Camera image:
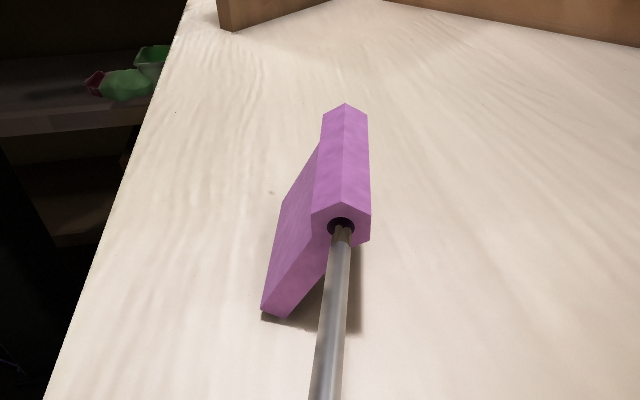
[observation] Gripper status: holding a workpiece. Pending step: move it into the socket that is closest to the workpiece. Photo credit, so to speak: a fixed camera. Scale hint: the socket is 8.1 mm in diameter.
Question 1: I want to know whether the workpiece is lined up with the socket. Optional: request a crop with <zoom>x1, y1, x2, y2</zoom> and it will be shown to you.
<zoom>260, 210, 410, 360</zoom>
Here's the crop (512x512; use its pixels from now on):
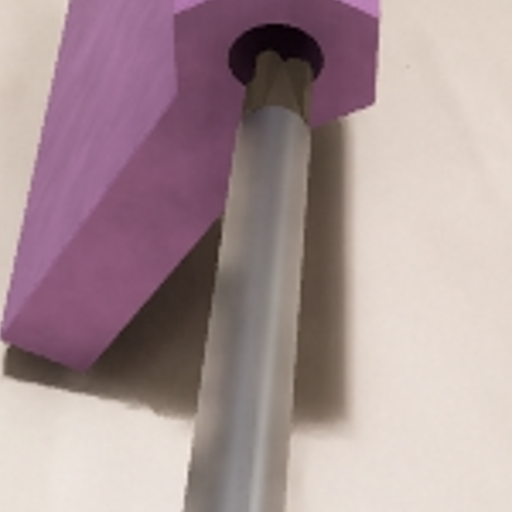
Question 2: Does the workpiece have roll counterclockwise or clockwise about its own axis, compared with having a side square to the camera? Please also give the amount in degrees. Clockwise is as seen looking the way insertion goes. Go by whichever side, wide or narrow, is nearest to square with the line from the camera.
clockwise, 13°
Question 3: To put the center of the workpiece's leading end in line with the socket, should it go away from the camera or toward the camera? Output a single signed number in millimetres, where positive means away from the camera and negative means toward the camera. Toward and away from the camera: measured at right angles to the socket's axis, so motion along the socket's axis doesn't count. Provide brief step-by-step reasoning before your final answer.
Leading end at (280, 69), socket at (275, 60)
Gap along the axis ≈ 1.0 mm
Pushed straight in, it lands at (280, 61)
Its miss has a component of 0.6 px away from the camera
Scale that way ≈ 8.82 px/mm
Offset = 0.6 / 8.82 = 0.1 mm
Final answer: -0.1
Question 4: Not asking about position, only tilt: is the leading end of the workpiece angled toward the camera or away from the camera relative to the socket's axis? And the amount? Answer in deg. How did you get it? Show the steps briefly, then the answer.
Leading end at (280, 69)
30 mm back along its center line: (255, 308)
If it were straight, that would be at (269, 363)
The difference has a component of 47.9 px toward the camera
At about 9.36 px/mm, that's 47.9 / 9.36 = 5.1 mm
Its back end leans asin(5.1 / 30) = 10° that way, so its leading end points away from the camera
Final answer: away, 10°
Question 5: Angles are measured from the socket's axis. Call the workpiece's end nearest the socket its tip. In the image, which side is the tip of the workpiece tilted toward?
Right
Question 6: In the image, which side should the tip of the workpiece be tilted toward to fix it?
Left
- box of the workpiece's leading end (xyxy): [245, 37, 316, 99]
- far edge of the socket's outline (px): (274, 96)
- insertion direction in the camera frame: [0.06, -0.62, 0.78]
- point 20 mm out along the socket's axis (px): (268, 240)
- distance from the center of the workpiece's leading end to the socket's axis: 0.4 mm
